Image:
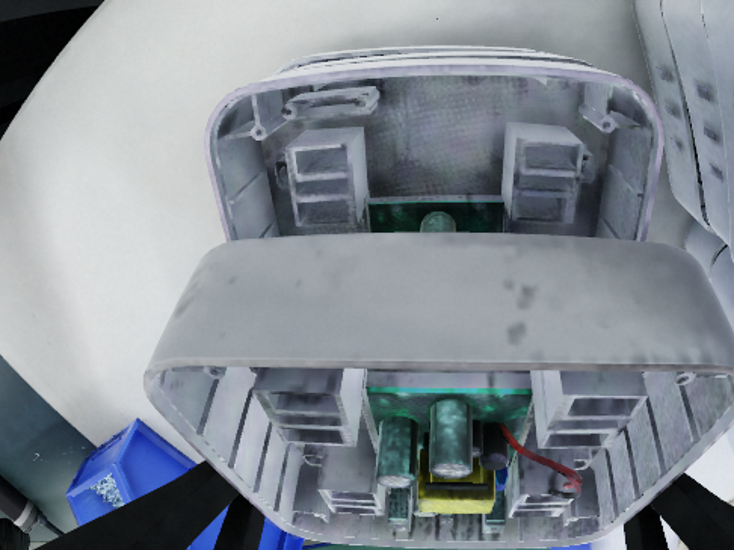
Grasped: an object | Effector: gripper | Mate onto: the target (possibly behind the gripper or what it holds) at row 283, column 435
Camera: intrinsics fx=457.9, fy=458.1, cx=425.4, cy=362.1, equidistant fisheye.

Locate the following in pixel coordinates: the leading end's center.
[448, 397]

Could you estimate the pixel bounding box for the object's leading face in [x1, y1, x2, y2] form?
[172, 243, 727, 472]

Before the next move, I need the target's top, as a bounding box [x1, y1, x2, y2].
[189, 81, 674, 423]

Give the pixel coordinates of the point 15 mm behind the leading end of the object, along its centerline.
[447, 457]

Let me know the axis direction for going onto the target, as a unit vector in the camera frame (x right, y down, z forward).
[0.03, -0.66, 0.75]

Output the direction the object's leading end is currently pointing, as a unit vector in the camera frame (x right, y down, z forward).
[0.04, -0.81, 0.58]

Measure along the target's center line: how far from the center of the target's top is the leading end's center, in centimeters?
1.5 cm

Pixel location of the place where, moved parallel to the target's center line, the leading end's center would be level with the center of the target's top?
[448, 355]

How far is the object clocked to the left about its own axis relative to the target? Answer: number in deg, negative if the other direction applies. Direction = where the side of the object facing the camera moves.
-1

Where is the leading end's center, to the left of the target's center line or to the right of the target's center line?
Right

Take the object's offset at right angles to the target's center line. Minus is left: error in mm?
3 mm

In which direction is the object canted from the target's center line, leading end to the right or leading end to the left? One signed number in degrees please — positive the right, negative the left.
0

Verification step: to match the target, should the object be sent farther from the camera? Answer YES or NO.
NO

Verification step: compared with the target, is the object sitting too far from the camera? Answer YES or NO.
YES

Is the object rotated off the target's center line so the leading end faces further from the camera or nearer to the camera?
Nearer

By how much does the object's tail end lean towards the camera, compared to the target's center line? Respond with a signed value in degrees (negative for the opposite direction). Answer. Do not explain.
-13
